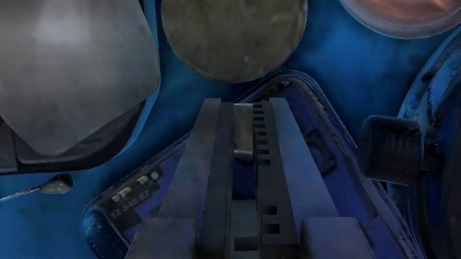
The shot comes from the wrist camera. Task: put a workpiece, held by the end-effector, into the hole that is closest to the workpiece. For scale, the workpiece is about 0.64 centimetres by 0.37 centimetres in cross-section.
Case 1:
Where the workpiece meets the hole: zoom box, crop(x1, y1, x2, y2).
crop(130, 19, 370, 259)
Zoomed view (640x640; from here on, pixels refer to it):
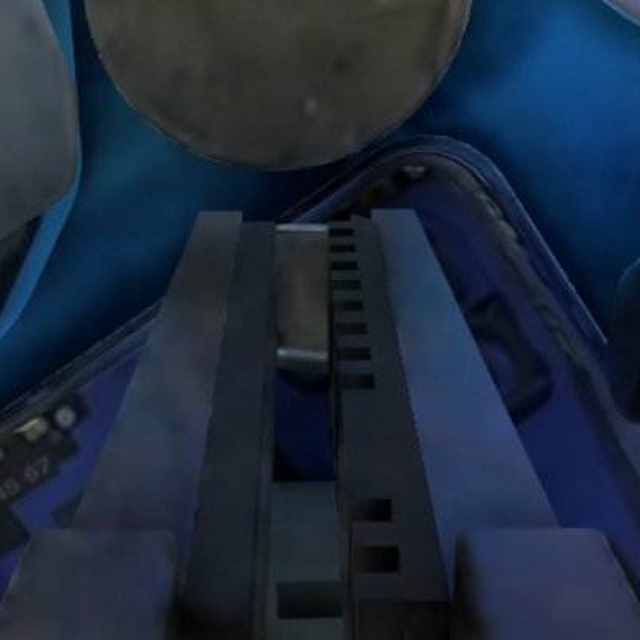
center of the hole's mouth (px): (335, 598)
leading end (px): (307, 368)
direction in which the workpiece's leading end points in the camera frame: [0.00, 0.99, 0.17]
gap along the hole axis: 19.8 mm
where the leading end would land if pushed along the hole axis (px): (312, 581)
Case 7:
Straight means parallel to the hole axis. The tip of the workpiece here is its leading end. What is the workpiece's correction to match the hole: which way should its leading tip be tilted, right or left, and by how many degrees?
Right, 2 degrees
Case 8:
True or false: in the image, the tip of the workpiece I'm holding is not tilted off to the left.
False
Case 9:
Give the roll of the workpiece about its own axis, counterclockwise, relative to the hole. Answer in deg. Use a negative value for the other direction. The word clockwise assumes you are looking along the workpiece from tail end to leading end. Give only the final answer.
-11
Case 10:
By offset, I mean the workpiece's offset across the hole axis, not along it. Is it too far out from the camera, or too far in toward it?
Too far out from the camera, 3.7 mm.
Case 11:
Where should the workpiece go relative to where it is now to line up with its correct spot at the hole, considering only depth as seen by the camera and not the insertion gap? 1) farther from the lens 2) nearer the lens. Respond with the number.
2
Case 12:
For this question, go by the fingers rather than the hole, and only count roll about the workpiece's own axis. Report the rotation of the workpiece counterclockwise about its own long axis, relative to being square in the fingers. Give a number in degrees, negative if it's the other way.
-10
